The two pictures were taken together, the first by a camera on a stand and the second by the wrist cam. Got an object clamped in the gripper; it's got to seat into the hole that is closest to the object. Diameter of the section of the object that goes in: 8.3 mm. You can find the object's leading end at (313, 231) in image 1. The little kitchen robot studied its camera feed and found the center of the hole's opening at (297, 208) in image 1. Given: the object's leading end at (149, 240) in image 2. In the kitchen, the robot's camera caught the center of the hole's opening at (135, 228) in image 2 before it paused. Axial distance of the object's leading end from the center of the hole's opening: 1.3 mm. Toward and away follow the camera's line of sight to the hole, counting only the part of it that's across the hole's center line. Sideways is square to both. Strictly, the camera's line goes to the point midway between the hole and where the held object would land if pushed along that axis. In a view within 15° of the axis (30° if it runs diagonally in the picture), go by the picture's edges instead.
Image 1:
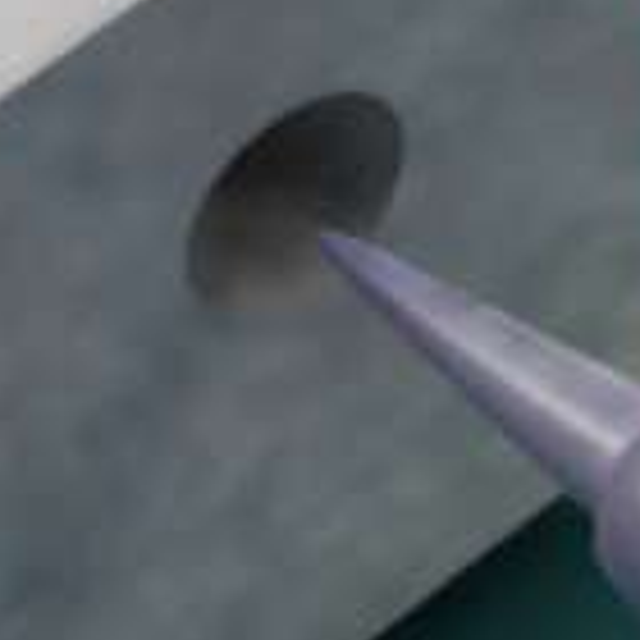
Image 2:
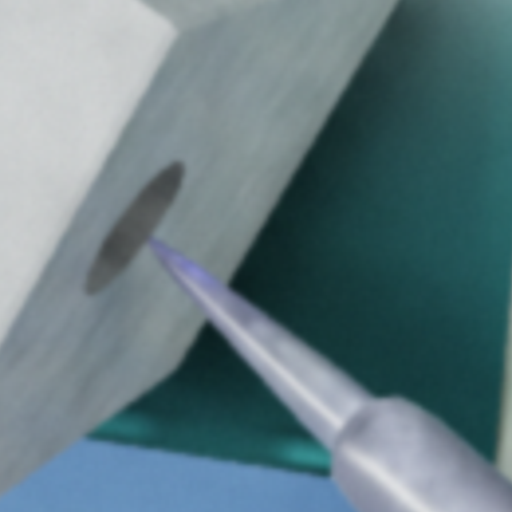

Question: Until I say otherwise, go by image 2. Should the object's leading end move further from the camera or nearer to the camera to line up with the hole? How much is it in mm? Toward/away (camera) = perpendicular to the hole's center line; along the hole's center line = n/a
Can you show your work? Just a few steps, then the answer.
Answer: Image 2: leading end at (149, 240), hole at (135, 228)
Image 1: leading end at (313, 231), hole at (297, 208)
Let g be the gap along the axis, d the offset away from image 2's camera, and s the offset downward in image 2
s ≈ 0.1 mm
In image 2 it looks 1.3 mm out along the axis: 0.98 g + 0.22 d = 1.3
In image 1 it looks 0.2 mm across the axis (down is positive): 0.68 d + 0.73 s = 0.2
Solving: g = 1.3 mm, d = 0.2 mm
Final answer: 0.2 mm nearer
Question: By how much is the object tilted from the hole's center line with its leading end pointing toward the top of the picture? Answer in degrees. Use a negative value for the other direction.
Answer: +5
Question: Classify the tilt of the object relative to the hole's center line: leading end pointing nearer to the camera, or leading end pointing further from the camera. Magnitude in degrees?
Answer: 14° further
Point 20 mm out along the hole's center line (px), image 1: (624, 519)
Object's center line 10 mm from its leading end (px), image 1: (457, 334)
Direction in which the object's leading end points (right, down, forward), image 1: [-0.46, -0.46, 0.76]
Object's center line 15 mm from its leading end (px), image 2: (295, 372)
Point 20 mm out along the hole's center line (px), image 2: (361, 392)
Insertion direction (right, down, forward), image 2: [-0.81, -0.54, 0.23]
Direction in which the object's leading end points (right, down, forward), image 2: [-0.70, -0.54, 0.47]
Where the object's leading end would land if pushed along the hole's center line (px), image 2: (135, 229)
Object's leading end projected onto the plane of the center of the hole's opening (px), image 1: (294, 213)
